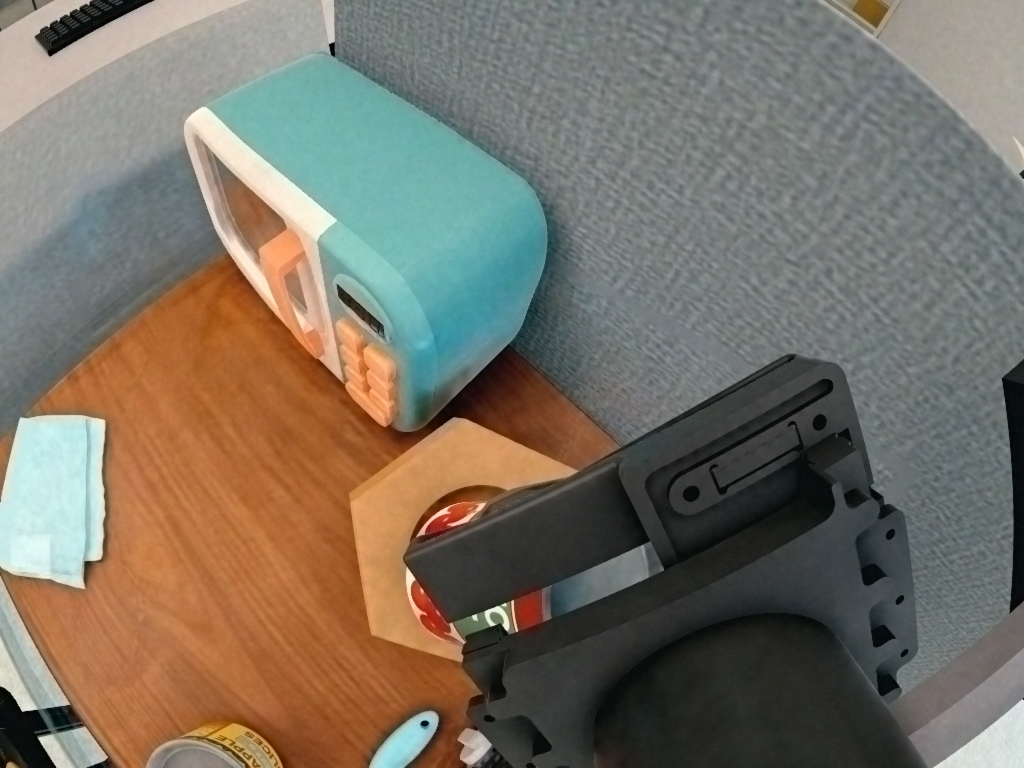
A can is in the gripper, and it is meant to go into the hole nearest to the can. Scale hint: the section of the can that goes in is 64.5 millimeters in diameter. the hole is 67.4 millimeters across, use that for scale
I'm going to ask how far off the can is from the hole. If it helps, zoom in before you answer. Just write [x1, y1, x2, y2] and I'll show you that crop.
[350, 330, 720, 700]
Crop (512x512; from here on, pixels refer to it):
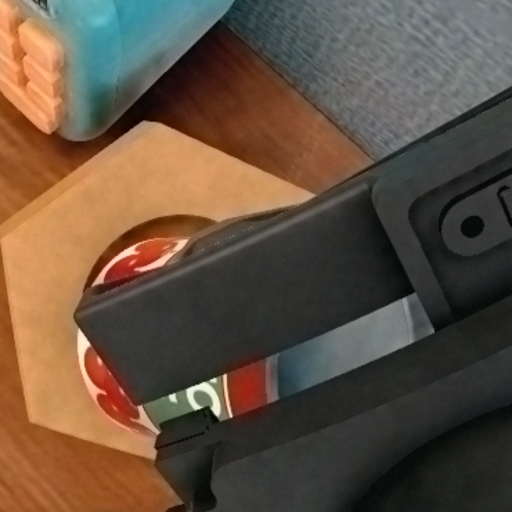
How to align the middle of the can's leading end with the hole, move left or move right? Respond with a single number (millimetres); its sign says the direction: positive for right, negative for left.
8
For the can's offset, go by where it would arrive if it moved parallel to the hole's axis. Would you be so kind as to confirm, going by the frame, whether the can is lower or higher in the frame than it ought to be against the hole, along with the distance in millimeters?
Lower, 4 mm
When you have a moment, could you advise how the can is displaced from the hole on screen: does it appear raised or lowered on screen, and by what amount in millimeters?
Lowered, 4 mm
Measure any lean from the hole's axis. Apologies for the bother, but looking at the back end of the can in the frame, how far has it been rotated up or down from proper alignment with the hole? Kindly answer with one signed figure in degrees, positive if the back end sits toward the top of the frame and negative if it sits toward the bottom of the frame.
+11°
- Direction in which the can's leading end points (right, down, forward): [-0.64, 0.21, 0.74]
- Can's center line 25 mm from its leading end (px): (216, 344)
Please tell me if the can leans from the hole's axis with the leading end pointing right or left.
Left
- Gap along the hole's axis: 15 mm
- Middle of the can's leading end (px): (166, 338)
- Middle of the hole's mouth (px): (178, 311)
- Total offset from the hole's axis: 9 mm
